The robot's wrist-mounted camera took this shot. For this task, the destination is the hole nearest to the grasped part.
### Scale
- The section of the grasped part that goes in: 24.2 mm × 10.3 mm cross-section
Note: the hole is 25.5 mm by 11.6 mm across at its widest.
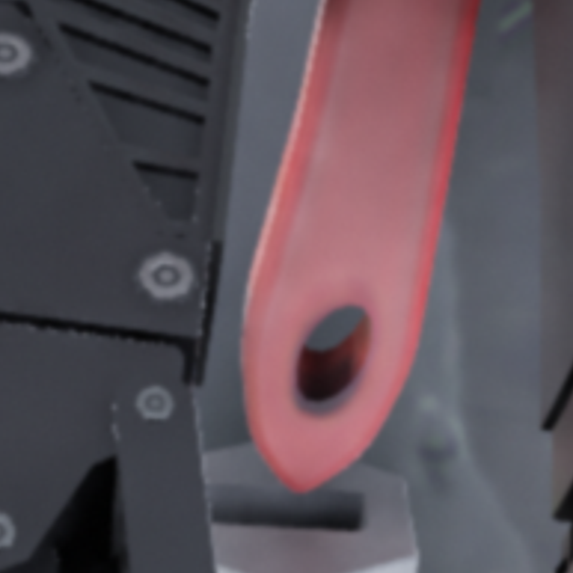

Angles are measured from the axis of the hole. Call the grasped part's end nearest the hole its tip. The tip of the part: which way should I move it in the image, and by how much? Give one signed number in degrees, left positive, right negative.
-4°

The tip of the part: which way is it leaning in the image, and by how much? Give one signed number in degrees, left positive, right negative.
4°

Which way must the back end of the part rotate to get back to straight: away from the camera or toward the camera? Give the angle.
Away from the camera, 17°

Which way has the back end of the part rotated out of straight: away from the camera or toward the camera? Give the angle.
Toward the camera, 17°

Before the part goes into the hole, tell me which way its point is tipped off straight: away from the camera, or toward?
Away

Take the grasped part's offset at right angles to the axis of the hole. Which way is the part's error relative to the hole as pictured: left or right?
Right

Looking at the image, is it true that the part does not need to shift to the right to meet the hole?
Yes

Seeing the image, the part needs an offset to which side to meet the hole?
The left
